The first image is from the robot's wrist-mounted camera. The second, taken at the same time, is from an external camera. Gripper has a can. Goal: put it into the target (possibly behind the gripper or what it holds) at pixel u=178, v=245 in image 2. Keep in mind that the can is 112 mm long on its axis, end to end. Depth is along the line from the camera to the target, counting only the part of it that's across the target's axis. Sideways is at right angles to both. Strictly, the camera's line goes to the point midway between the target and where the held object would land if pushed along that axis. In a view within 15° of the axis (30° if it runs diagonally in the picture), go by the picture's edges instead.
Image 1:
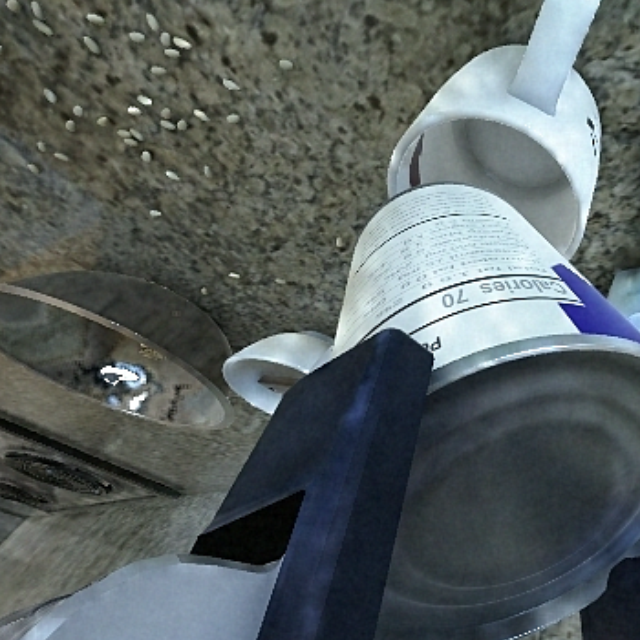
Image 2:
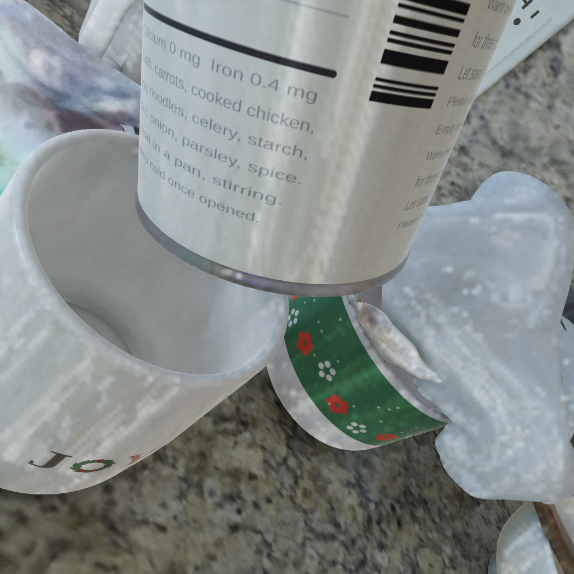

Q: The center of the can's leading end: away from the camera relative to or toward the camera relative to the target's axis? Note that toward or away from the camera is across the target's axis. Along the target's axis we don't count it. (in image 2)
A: Away
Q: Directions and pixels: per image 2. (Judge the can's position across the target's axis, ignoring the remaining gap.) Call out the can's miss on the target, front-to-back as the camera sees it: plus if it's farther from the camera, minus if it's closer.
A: +6.0 mm
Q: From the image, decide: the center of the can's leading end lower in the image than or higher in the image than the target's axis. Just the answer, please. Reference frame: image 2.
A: Lower
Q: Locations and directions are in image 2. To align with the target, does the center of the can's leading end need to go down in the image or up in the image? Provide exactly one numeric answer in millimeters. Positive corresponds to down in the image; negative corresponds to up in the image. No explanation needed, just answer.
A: -13.2
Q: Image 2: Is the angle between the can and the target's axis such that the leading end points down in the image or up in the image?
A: Down
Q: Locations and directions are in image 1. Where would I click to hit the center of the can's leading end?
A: (451, 273)
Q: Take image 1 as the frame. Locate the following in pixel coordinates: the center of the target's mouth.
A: (485, 214)
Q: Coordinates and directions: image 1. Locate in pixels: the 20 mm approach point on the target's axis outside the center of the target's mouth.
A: (473, 240)
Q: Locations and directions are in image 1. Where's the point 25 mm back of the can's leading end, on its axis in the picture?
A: (460, 300)
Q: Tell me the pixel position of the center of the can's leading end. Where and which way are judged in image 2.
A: (276, 213)
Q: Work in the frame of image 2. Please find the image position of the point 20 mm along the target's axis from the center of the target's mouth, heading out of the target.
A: (216, 204)
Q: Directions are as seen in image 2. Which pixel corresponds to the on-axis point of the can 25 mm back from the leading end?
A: (297, 124)
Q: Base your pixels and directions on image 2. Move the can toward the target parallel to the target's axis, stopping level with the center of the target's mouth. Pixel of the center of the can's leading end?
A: (218, 267)
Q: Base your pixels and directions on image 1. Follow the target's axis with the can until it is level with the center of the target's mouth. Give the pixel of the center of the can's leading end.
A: (470, 235)
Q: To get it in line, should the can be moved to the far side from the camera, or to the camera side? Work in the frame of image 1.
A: To the camera side, 14.3 mm.
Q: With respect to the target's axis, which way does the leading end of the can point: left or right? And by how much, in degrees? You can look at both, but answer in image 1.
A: 16° left
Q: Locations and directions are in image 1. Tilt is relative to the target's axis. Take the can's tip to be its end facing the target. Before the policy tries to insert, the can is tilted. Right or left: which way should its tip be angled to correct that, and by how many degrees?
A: Right, 16 degrees
